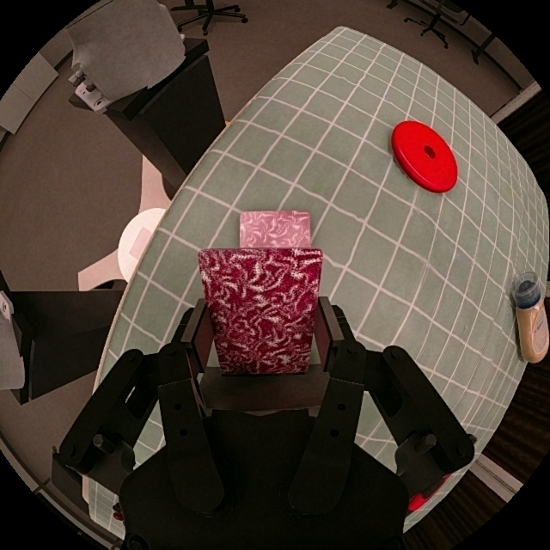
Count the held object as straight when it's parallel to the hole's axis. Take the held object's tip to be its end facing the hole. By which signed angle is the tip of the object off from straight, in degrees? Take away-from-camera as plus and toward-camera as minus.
+15°
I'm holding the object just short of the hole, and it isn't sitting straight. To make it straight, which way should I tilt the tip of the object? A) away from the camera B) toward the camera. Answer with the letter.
B
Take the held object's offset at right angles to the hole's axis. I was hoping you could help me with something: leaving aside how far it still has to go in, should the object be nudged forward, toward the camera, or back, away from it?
back
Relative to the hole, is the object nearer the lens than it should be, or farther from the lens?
Nearer
